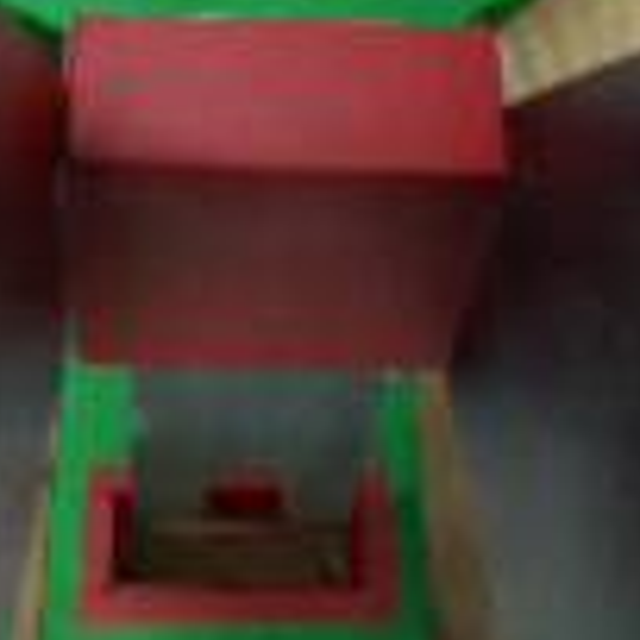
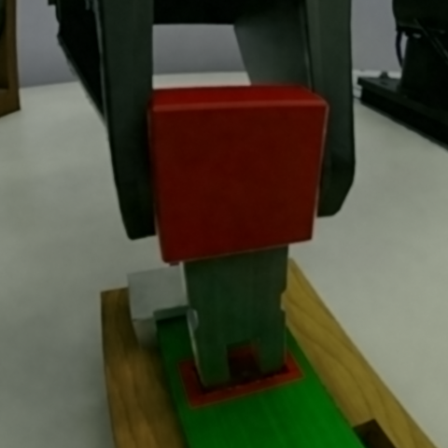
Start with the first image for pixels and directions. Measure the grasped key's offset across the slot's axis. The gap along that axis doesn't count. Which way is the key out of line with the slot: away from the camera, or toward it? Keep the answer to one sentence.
It is out of line away from the camera.
